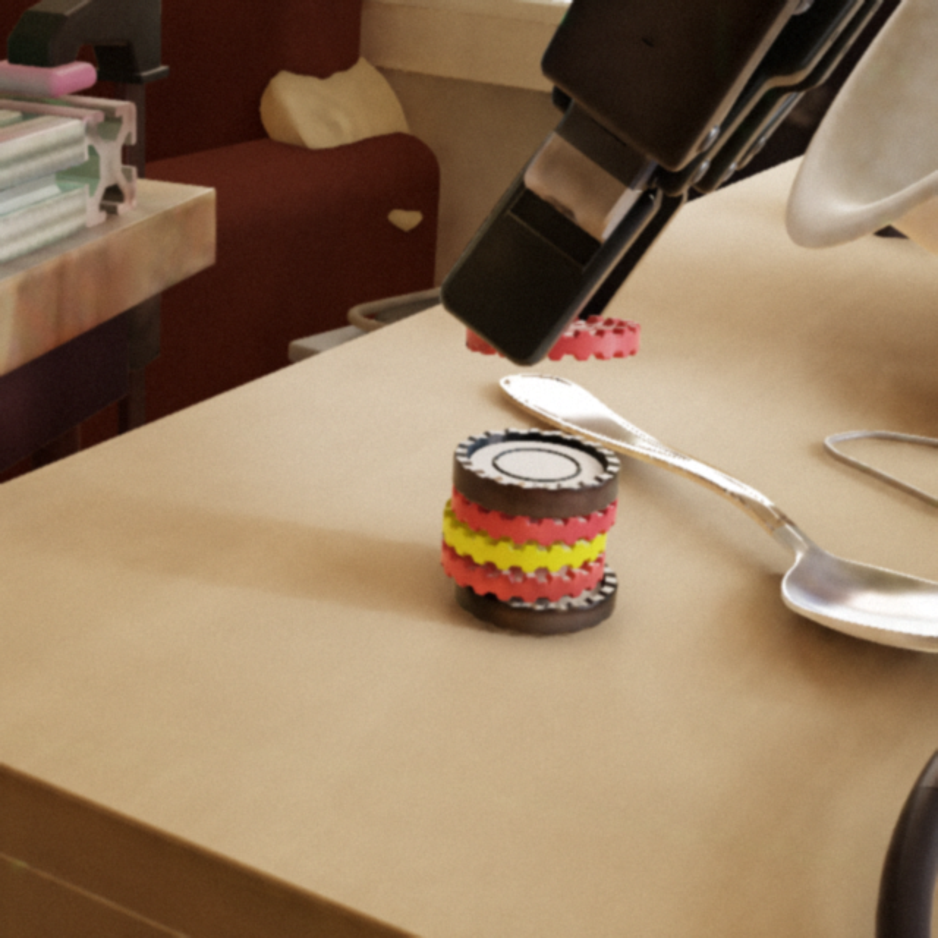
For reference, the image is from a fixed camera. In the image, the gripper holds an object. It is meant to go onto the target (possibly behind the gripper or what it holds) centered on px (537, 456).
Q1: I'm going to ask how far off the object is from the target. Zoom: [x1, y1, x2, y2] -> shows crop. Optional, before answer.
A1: [380, 250, 690, 560]
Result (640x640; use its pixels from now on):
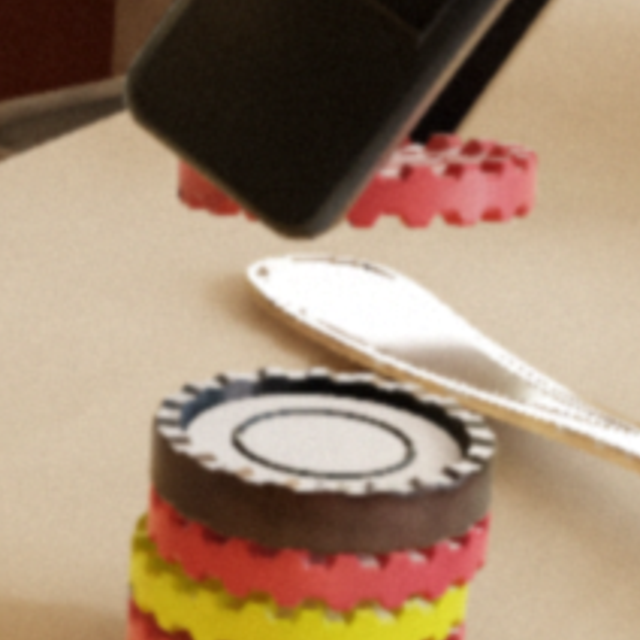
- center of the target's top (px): (325, 426)
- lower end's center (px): (355, 205)
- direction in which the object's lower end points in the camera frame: [-0.02, 0.98, 0.19]
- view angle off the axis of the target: 69°
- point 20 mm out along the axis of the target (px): (343, 218)
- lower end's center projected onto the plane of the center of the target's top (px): (336, 433)
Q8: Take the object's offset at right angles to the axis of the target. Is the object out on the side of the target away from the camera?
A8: No
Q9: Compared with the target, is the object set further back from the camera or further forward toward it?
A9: Further forward
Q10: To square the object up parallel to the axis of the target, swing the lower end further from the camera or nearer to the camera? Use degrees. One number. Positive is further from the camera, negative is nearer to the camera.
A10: 10
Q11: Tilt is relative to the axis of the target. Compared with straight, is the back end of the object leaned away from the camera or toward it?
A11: Away from the camera
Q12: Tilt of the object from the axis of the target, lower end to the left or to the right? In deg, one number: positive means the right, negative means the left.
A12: 3
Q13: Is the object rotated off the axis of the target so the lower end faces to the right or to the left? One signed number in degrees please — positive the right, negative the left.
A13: 3
